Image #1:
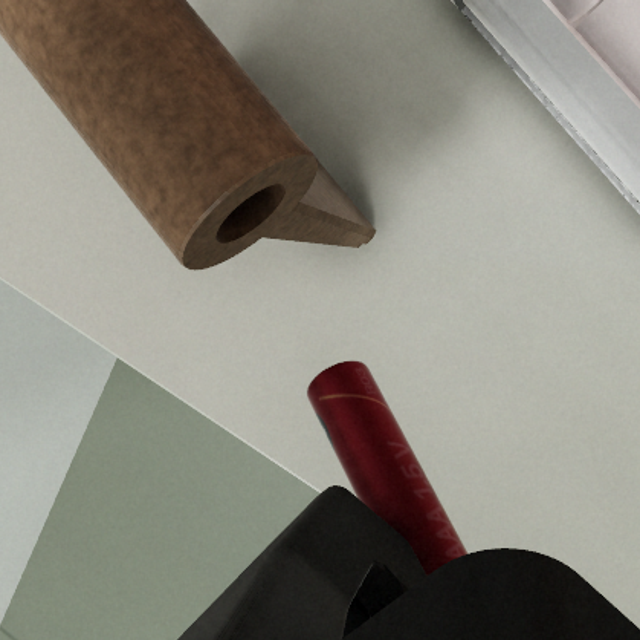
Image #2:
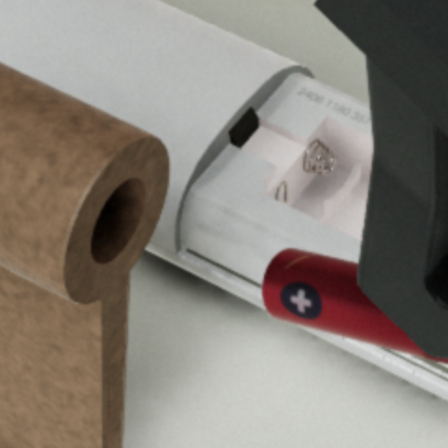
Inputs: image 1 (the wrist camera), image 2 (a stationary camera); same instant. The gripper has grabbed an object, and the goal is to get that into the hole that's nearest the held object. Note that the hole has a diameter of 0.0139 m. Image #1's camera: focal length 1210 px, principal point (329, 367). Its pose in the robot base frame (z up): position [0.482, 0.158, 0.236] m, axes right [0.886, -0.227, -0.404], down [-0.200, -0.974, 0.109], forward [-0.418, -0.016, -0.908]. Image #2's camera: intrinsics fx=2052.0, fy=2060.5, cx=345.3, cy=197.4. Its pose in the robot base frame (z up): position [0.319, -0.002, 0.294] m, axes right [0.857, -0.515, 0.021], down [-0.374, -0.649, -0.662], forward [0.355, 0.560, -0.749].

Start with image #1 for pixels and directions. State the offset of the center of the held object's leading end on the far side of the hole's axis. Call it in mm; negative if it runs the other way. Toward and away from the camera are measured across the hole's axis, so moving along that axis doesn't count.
-6
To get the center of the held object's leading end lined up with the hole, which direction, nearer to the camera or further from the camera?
Further
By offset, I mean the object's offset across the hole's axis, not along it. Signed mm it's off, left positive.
6 mm
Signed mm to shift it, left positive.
-6 mm
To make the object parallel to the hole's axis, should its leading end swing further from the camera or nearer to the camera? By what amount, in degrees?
Nearer, 18.5°
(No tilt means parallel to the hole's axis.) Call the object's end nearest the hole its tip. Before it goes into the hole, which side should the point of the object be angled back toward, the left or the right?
It should be angled back toward the left.
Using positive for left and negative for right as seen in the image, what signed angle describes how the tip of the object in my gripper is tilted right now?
-9.7°
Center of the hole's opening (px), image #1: (251, 214)
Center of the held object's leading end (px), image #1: (333, 373)
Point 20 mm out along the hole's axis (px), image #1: (328, 310)
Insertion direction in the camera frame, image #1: [-0.62, -0.77, 0.18]
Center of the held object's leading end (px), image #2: (276, 281)
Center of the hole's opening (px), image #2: (118, 221)
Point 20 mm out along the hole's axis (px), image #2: (232, 277)
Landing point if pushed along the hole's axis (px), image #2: (103, 196)
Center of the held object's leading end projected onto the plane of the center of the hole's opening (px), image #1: (215, 226)
